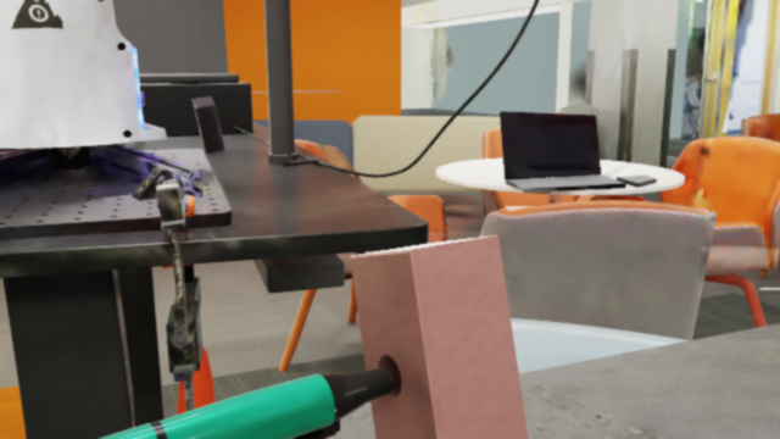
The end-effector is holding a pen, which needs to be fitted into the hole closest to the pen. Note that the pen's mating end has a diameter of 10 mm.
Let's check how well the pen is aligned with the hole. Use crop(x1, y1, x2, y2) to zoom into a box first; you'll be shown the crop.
crop(260, 209, 490, 439)
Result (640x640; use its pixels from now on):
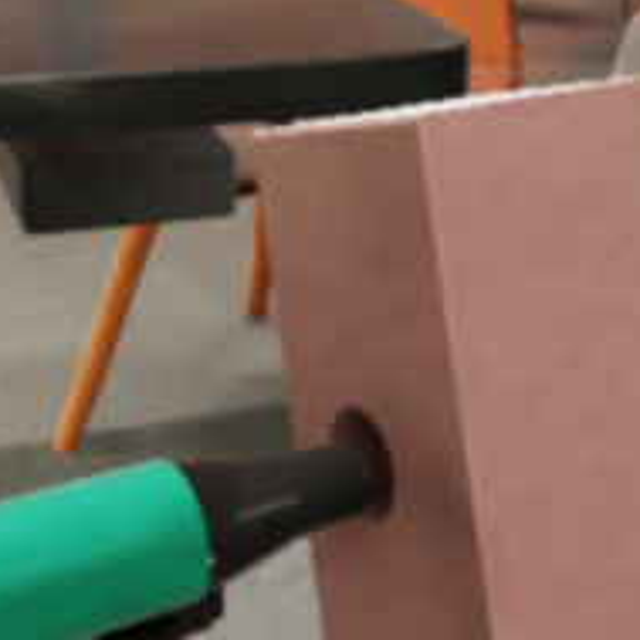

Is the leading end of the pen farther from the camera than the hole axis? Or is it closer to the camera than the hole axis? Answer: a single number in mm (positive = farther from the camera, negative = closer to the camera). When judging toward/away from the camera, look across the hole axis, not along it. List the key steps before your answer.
Leading end at (357,475), hole at (361,465)
Gap along the axis ≈ 5.4 mm
Pushed straight in, it lands at (409,461)
Its miss has a component of 47.0 px closer to the camera
Scale that way ≈ 5.72 px/mm
Offset = 47.0 / 5.72 = 8.2 mm
Answer: -8.2

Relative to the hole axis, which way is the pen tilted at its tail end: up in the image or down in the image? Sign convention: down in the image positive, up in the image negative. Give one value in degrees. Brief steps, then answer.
Leading end at (357,475)
20 mm back along its center line: (148,538)
If it were straight, that would be at (146,533)
The difference has a component of 5.1 px down in the image
At about 12.81 px/mm, that's 5.1 / 12.81 = 0.4 mm
Its tail end leans asin(0.4 / 20) = 1° that way, so its leading end points up in the image
Answer: +1

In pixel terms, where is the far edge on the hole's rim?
(333,473)

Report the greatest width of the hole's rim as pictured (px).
121 px

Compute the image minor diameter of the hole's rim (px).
58 px

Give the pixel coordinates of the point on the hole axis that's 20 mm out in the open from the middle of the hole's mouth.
(163,519)

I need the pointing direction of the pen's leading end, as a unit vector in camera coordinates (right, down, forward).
[0.83, -0.13, 0.54]
